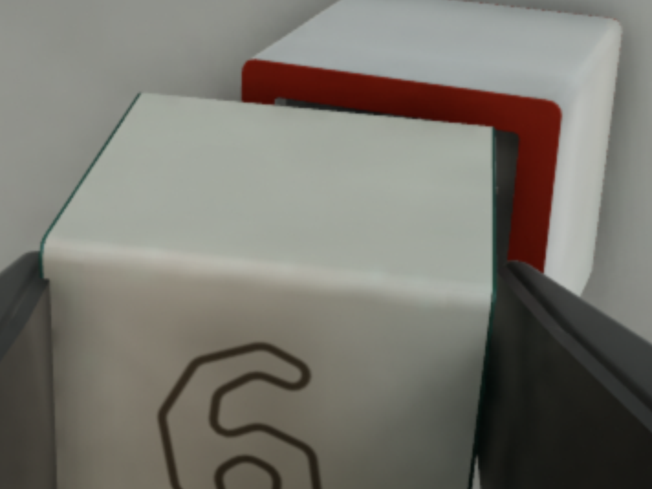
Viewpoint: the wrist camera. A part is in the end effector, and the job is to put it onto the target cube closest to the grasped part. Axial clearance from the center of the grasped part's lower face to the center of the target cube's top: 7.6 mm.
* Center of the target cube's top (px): [385, 233]
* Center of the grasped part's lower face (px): [307, 260]
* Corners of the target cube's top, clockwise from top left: [239, 56], [564, 101], [530, 408], [234, 344]
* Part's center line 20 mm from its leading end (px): [275, 379]
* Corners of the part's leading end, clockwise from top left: [141, 87], [497, 120], [461, 420], [141, 382]
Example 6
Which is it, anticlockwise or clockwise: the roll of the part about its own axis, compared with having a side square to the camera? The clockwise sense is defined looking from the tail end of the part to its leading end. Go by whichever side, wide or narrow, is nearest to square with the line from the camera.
Anticlockwise
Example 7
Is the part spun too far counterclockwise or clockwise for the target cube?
Clockwise
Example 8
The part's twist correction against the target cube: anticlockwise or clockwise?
The twist correction is anticlockwise.
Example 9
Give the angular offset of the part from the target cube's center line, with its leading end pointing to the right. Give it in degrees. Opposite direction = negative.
-14
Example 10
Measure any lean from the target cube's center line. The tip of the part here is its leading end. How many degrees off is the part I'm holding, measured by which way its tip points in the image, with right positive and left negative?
-14°
